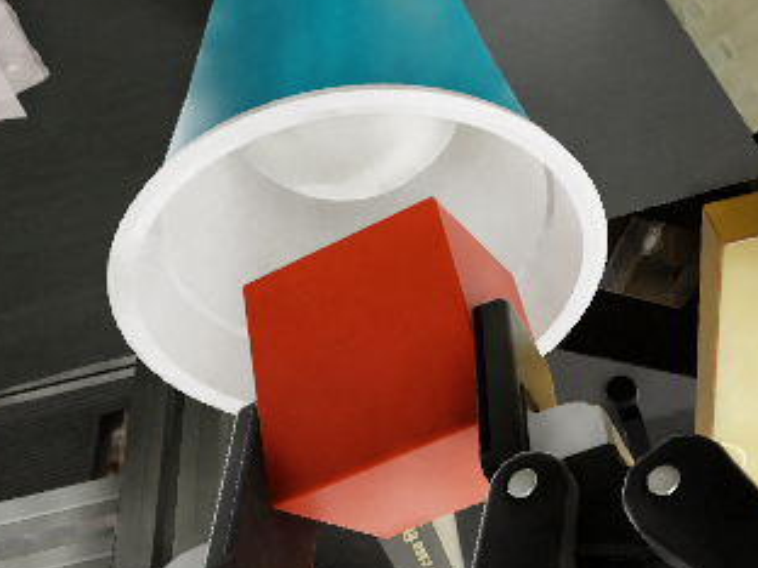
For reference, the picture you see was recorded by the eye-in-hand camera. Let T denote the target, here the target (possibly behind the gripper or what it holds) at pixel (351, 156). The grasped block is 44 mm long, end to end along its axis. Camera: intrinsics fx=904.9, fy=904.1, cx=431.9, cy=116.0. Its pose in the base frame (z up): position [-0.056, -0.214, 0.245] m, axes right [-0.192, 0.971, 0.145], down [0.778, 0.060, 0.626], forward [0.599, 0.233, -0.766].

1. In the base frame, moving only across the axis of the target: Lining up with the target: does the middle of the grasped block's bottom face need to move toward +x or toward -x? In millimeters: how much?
-x, 3.4 mm
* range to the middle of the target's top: 21.8 cm

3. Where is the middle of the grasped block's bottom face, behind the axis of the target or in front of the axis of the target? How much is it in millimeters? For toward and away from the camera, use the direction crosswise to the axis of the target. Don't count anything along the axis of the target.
behind, 4.5 mm
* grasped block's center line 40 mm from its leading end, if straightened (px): [408, 448]

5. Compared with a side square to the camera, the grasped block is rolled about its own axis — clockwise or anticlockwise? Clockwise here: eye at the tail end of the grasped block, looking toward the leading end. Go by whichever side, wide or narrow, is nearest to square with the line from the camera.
anticlockwise

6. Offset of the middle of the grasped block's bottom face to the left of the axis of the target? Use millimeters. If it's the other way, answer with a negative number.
-4.1
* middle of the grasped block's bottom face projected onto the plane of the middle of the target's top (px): [370, 167]
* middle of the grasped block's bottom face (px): [385, 278]

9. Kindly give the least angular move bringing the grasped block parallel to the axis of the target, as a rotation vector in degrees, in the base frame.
[8, -11, 0]

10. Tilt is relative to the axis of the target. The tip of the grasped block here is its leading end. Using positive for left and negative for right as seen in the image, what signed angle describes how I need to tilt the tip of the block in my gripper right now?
-5°

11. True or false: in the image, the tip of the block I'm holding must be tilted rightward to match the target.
True
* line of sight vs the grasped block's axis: 62 degrees

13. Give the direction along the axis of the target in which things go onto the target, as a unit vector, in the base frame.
[0.00, 0.00, -1.00]

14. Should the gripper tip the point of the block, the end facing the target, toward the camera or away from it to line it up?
Away from it
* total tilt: 13 degrees
